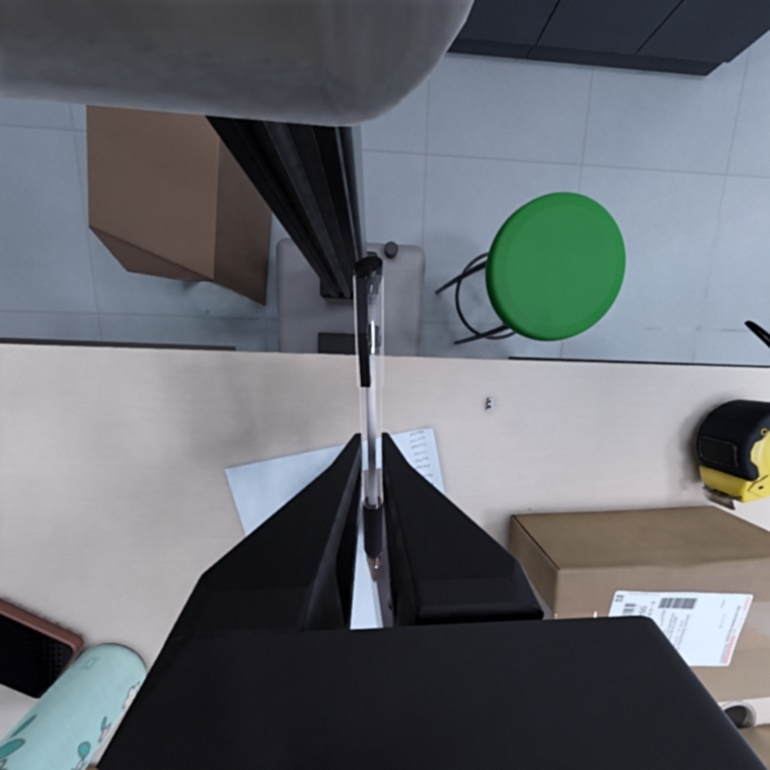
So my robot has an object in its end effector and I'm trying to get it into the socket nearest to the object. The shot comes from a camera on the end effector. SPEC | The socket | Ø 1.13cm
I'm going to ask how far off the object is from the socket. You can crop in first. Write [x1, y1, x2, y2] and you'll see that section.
[320, 520, 440, 640]
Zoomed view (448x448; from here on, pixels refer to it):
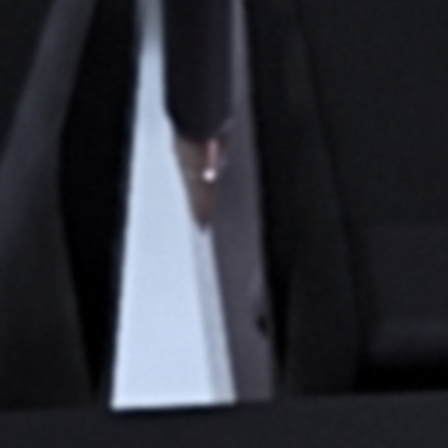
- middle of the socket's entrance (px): [289, 298]
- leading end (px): [202, 232]
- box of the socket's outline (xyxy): [249, 249, 329, 350]
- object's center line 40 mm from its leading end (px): [198, 12]
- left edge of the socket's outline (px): [249, 293]
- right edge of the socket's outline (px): [329, 302]
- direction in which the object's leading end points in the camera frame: [0.00, 0.96, 0.26]
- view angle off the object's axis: 36 deg
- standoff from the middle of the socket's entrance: 1.4 mm
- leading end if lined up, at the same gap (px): [290, 293]
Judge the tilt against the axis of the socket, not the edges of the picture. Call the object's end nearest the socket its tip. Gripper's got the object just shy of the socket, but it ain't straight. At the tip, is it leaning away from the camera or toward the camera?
Toward
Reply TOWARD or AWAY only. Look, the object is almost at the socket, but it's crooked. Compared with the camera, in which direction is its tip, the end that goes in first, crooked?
TOWARD
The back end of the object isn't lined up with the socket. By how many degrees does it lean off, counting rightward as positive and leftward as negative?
-3°
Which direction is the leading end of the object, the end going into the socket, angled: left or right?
right
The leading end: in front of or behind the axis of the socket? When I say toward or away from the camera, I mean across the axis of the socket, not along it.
behind
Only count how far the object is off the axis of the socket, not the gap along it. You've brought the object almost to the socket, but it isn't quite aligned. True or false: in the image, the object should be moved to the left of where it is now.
False
